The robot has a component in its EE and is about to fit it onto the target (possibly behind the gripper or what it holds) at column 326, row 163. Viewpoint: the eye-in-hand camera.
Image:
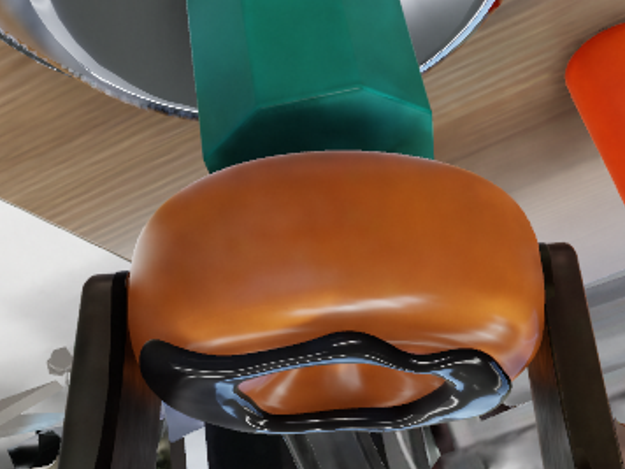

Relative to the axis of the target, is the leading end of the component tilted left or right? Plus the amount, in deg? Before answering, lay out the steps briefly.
Leading end at (338, 229)
20 mm back along its center line: (342, 350)
If it were straight, that would be at (361, 347)
The difference has a component of 19.3 px left
At about 6.84 px/mm, that's 19.3 / 6.84 = 2.8 mm
Its rear end leans asin(2.8 / 20) = 8° that way, so its leading end points right
Answer: 8 degrees right
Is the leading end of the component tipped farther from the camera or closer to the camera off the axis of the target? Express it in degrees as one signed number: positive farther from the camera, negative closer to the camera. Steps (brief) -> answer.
If it were straight, the component would be seen about 62° from end-on
It's seen about 63° from end-on
Its rear end leans 63 - 62 = 1° farther from the camera, so its leading end points closer to the camera
Answer: -1
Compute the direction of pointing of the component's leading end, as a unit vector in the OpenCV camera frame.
[-0.10, -0.84, 0.53]
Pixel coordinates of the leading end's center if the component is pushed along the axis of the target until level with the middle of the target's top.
(325, 164)
